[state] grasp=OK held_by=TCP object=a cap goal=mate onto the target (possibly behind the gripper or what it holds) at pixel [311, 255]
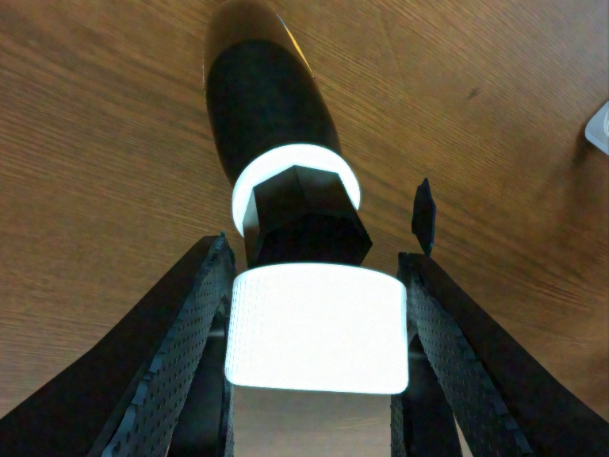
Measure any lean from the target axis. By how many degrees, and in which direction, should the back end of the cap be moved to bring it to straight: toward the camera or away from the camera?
22°, toward the camera
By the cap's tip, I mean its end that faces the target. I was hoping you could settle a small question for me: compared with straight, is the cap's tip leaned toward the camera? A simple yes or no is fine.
Yes
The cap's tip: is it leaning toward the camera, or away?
toward
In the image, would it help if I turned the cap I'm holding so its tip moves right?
No
